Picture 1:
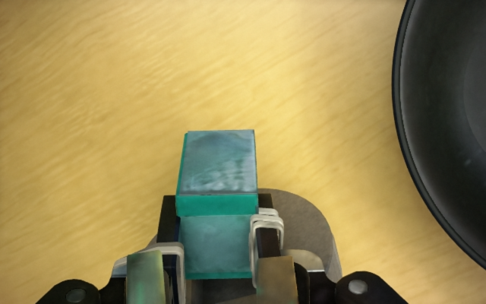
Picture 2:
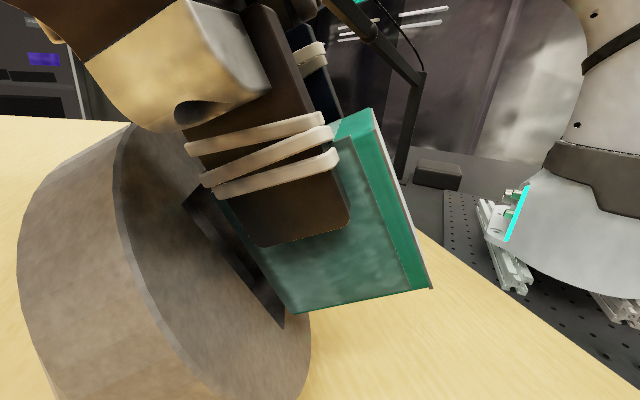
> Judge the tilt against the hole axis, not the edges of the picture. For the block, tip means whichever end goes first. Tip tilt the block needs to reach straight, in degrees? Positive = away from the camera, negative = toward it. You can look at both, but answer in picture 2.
-13°
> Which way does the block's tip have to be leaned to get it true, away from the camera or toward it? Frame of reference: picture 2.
Toward
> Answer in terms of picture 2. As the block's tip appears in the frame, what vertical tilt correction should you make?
Tip tilted down
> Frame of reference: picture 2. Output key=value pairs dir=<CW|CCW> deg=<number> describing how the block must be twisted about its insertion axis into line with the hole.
dir=CCW deg=2
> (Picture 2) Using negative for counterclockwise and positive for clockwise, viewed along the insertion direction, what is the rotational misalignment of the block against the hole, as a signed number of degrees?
+2°
